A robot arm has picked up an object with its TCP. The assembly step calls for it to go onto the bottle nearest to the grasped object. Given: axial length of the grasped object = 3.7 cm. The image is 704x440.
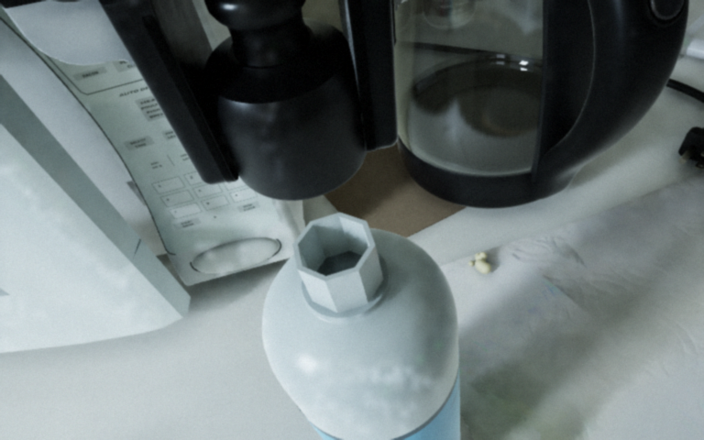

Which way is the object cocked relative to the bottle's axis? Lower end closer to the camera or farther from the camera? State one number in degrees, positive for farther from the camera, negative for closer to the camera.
5

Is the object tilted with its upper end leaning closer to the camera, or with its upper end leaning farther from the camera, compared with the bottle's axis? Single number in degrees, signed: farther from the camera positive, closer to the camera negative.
-5

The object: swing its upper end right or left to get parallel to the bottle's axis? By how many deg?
left, 2 degrees

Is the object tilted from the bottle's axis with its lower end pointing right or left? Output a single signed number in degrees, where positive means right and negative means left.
-2

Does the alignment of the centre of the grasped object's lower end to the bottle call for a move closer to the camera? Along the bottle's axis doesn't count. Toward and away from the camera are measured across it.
no

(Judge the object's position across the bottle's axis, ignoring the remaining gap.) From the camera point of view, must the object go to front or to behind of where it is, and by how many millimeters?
To behind, 2 mm
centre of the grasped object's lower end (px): [302, 151]
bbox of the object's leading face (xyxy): [237, 108, 369, 203]
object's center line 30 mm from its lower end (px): [263, 12]
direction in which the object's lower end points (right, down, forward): [0.12, 0.60, 0.79]
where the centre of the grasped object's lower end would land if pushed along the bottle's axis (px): [335, 248]
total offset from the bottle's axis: 2 mm
